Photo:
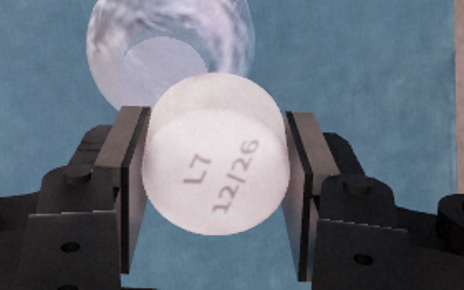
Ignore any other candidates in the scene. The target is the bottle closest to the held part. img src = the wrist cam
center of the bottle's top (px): [163, 81]
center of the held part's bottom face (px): [216, 133]
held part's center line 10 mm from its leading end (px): [216, 156]
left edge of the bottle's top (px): [117, 78]
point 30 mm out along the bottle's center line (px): [155, 120]
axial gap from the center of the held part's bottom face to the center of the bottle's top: 32.3 mm
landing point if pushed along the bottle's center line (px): [214, 89]
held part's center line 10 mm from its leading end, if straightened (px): [217, 151]
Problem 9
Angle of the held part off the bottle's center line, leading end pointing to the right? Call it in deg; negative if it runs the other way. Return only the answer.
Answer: +0.6
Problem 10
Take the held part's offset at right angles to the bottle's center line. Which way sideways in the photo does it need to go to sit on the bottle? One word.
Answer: left
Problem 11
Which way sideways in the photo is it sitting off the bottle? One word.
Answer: right
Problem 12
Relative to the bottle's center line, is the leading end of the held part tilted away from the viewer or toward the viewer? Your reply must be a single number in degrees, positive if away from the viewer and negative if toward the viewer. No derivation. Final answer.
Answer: -8.2
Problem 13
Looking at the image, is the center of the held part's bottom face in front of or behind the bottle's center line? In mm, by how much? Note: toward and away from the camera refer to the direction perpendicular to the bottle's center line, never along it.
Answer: behind, 1.3 mm
